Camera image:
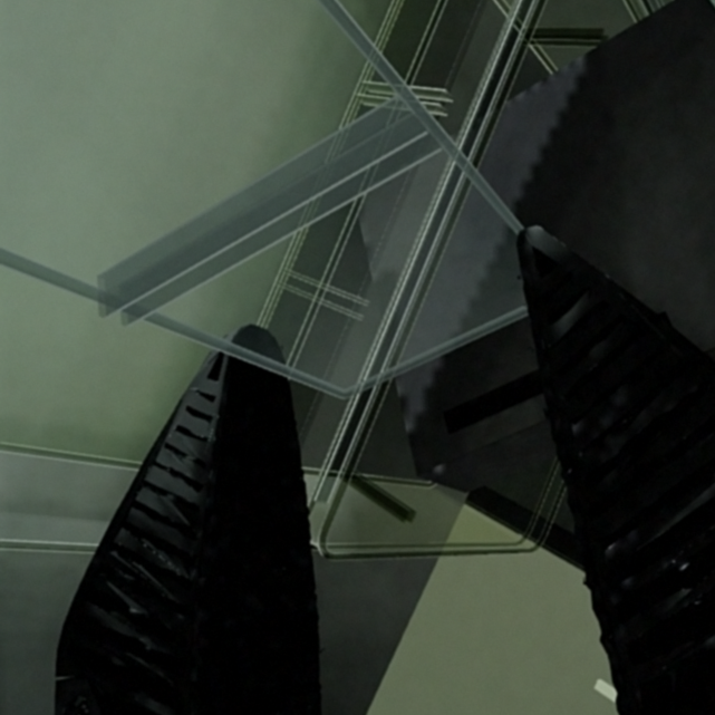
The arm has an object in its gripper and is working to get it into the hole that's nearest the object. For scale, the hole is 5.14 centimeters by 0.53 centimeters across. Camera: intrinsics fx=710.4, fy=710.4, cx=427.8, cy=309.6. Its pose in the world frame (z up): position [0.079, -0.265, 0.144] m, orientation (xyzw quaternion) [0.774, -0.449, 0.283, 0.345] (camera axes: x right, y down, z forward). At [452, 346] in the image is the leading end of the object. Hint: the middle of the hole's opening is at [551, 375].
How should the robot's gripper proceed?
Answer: Swing the object's rear end 3° left and 3° up in the image, pivoting on its leading end. Shift the object 9 mm right. Then slide it straight in.

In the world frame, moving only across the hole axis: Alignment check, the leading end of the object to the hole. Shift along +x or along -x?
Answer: +x

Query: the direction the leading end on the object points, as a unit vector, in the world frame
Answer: [0.02, -1.00, -0.07]

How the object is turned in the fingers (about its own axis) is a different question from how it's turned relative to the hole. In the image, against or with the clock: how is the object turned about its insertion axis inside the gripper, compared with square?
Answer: against the clock

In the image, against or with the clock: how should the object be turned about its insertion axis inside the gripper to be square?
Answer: with the clock

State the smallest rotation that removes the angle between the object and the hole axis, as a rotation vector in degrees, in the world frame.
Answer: [-4, 0, -1]
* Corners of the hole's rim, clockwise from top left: [442, 412], [665, 311], [676, 333], [448, 434]
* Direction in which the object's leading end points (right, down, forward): [0.45, 0.32, 0.83]
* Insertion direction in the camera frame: [0.50, 0.36, 0.79]
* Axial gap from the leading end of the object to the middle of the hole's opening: 27 mm
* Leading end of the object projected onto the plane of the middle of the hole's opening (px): [512, 386]
